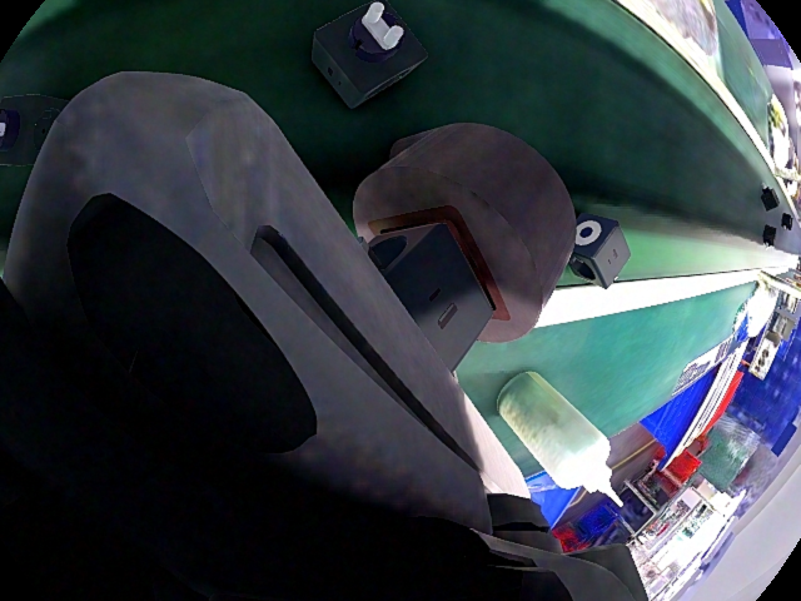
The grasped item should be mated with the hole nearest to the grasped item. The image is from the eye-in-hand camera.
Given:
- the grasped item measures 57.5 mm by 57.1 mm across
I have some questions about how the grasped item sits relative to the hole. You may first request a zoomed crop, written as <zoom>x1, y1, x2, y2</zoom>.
<zoom>310, 150, 540, 380</zoom>
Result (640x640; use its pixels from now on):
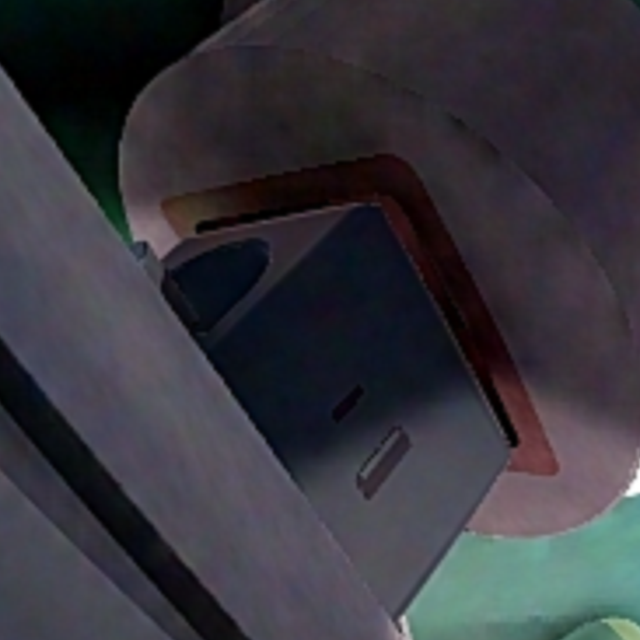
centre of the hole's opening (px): (351, 330)
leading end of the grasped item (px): (349, 334)
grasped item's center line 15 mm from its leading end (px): (303, 385)
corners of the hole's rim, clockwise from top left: (188, 223), (394, 191), (526, 450), (321, 424)
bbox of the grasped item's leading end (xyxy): [193, 195, 518, 448]
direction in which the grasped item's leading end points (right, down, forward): [0.61, -0.67, 0.41]
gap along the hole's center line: 0.0024 m
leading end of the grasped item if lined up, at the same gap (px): (344, 338)
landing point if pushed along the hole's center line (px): (356, 325)
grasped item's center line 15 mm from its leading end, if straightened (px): (303, 386)

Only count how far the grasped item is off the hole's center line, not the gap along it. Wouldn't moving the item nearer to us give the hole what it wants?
No

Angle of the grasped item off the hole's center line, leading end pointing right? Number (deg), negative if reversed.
+1

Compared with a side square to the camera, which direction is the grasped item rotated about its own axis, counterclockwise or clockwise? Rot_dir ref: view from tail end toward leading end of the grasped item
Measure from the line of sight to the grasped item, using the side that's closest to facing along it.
clockwise

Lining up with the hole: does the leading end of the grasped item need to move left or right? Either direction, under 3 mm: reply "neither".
neither
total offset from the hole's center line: 0.0024 m
